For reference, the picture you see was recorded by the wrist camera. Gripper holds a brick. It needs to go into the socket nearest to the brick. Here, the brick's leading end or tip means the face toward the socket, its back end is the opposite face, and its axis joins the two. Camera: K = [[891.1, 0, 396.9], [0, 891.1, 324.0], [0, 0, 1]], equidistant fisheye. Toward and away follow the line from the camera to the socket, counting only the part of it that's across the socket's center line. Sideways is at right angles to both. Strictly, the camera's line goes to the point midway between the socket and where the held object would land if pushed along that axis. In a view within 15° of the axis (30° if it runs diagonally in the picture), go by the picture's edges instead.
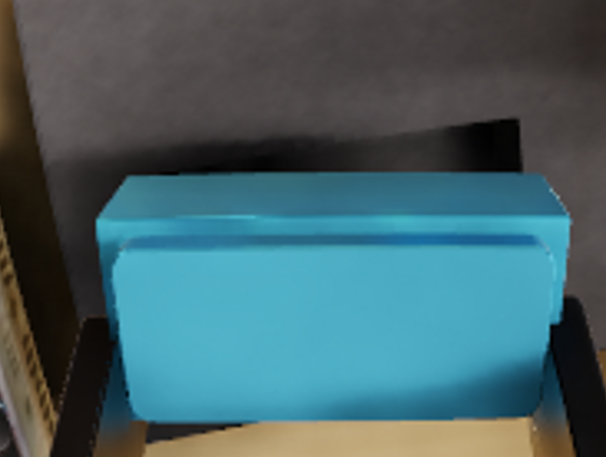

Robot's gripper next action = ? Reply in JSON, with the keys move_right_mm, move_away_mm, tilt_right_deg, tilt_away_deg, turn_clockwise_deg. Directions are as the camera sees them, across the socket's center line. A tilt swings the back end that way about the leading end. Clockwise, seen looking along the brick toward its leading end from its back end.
{"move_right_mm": 2.3, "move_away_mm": 2.2, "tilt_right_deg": 12, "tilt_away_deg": 0, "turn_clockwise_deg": -7}

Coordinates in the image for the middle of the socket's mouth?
[339, 249]

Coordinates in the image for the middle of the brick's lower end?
[335, 268]

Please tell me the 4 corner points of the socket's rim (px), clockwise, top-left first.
[121, 181], [518, 117], [531, 310], [164, 382]

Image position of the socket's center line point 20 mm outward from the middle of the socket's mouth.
[362, 285]

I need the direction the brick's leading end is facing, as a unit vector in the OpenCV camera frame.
[-0.05, -0.45, 0.89]

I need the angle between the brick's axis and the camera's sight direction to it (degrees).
23 deg

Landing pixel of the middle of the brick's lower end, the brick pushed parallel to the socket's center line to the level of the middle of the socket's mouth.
[321, 245]
